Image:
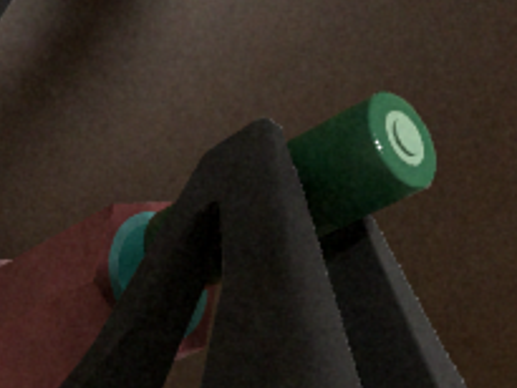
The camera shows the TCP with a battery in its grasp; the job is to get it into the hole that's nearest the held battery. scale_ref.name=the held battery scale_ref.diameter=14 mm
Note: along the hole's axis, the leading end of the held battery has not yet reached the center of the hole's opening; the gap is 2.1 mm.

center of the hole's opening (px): [159, 274]
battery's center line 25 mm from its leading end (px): [281, 199]
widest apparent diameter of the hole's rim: 109 px
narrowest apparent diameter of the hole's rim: 77 px
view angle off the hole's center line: 42°
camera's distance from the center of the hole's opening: 17.0 cm
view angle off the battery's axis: 44°
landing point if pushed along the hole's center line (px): [166, 257]

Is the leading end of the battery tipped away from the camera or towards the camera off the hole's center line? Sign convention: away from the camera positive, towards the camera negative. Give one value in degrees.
-1

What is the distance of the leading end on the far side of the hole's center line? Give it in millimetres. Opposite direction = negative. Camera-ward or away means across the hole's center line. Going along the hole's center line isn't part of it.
3

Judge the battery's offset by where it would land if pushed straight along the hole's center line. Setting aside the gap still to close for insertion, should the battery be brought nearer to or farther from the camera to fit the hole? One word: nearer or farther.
nearer
